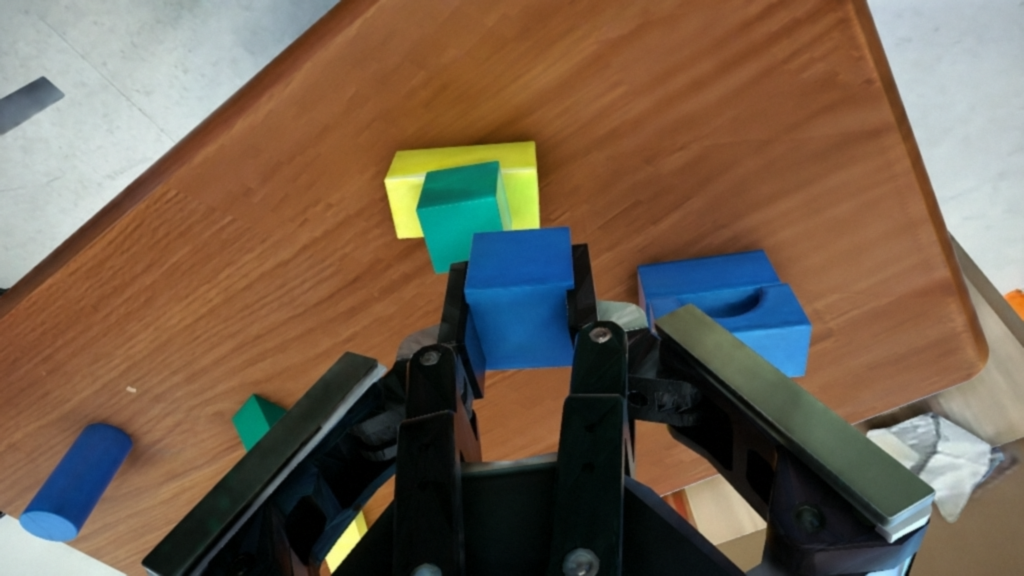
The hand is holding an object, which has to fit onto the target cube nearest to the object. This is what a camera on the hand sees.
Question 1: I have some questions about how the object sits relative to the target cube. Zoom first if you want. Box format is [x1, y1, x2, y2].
[270, 40, 670, 440]
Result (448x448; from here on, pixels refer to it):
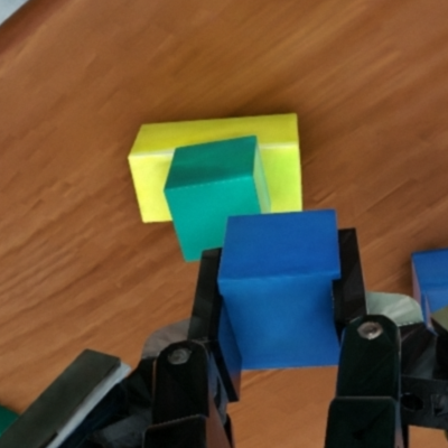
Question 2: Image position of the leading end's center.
(286, 257)
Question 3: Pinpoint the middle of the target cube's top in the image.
(217, 221)
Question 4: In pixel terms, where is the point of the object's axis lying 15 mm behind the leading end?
(285, 290)
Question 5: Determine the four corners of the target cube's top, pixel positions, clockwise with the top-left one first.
(161, 189), (253, 175), (270, 251), (184, 263)
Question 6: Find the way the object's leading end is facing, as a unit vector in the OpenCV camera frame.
[0.03, -0.60, 0.80]
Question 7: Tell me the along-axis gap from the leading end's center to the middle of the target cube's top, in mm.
33.1
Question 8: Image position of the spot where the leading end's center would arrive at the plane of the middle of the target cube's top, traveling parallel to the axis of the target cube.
(286, 196)
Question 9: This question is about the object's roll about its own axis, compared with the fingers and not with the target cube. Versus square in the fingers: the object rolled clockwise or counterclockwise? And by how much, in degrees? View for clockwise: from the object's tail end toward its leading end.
5.7° clockwise
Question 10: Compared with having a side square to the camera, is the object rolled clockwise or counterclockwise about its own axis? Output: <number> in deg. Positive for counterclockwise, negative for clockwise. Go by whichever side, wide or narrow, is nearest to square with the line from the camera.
6.1
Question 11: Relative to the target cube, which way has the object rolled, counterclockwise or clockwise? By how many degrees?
4.6° clockwise
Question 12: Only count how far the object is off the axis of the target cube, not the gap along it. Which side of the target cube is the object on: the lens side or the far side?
the lens side
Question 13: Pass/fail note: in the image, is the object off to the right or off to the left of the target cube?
Off to the right
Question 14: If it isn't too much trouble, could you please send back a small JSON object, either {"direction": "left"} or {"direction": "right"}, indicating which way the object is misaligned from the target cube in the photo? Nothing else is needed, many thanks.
{"direction": "right"}
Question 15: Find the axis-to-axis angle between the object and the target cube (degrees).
0.6
